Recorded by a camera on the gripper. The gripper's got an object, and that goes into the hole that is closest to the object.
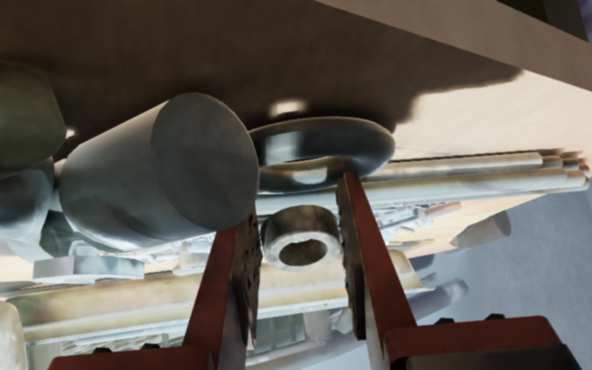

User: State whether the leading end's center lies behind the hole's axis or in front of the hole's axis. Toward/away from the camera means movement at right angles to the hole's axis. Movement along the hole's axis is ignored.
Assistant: behind

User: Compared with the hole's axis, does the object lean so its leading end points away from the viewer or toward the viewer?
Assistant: away

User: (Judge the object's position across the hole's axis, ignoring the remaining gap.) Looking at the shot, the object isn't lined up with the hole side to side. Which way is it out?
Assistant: Left

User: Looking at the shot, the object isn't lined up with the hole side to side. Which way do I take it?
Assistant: Right

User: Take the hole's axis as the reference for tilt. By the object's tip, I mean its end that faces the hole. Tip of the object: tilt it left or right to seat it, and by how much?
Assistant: Right by 3°

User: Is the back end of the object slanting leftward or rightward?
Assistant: It slants rightward.

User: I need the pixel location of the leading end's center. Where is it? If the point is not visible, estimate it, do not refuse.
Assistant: [298, 229]

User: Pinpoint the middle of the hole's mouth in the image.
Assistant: [305, 175]

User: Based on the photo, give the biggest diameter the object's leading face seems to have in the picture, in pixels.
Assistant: 79 px

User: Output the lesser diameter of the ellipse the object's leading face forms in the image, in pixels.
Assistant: 45 px

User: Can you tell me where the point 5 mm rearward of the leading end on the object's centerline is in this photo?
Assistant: [301, 243]

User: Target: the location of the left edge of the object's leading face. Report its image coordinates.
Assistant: [259, 236]

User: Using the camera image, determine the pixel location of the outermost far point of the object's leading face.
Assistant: [302, 249]

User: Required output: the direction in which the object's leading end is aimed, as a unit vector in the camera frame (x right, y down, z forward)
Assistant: [-0.15, -0.76, 0.63]

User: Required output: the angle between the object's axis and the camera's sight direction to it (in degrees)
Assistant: 56°

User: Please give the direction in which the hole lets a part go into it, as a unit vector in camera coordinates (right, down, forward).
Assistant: [-0.13, -0.97, 0.22]

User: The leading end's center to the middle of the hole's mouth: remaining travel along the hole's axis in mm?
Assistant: 13.4 mm

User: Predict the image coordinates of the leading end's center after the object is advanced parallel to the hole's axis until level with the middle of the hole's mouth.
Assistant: [292, 184]

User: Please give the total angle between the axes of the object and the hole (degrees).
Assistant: 26°
